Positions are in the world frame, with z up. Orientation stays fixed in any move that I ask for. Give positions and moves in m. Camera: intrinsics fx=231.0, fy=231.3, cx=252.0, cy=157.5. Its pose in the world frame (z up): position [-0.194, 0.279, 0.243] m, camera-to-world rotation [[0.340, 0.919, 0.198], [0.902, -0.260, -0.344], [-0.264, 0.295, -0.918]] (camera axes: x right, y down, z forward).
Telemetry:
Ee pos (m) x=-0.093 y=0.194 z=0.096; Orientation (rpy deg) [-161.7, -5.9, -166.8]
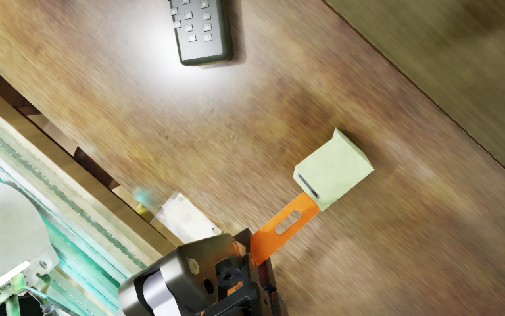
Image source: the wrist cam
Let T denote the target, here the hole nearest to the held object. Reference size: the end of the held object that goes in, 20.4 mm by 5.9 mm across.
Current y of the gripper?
0.194
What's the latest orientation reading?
[-161.7, -5.9, -166.8]
